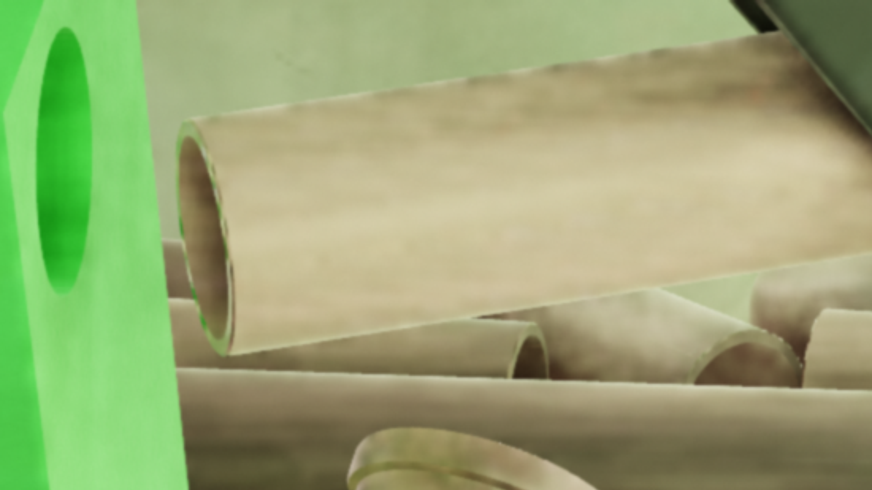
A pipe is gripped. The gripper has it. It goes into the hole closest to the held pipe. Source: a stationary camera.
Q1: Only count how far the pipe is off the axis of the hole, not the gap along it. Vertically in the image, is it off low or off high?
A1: Low
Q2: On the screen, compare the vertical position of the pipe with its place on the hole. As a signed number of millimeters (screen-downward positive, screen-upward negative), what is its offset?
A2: +8.0 mm
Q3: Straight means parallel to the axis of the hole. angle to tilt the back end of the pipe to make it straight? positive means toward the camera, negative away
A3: +22°
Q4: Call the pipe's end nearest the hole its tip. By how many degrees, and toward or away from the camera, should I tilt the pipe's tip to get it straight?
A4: 22 degrees, away from the camera.
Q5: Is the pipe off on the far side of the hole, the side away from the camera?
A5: No
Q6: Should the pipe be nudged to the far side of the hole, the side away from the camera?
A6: Yes
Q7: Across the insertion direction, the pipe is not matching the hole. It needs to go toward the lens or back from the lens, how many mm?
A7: Back from the lens, 1.4 mm.
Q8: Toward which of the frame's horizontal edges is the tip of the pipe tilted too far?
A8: Toward the bottom edge
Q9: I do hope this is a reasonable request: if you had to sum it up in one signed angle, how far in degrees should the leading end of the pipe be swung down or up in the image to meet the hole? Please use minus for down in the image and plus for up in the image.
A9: +10°
